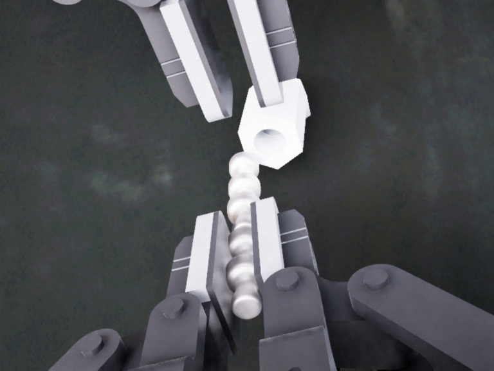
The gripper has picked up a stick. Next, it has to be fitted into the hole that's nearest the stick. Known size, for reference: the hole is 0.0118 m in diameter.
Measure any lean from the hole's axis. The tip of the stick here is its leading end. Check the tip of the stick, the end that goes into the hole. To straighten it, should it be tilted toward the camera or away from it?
Toward the camera

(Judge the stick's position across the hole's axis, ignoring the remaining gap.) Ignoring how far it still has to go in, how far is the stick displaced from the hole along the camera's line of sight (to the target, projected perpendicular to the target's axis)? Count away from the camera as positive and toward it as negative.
+10 mm

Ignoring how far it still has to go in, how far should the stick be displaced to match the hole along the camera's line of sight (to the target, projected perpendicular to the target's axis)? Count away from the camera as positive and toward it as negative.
-10 mm

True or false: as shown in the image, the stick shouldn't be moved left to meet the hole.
True

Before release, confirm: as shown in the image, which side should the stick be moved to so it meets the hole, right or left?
Right

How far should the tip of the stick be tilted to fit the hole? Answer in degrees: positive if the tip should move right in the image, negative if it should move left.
+6°
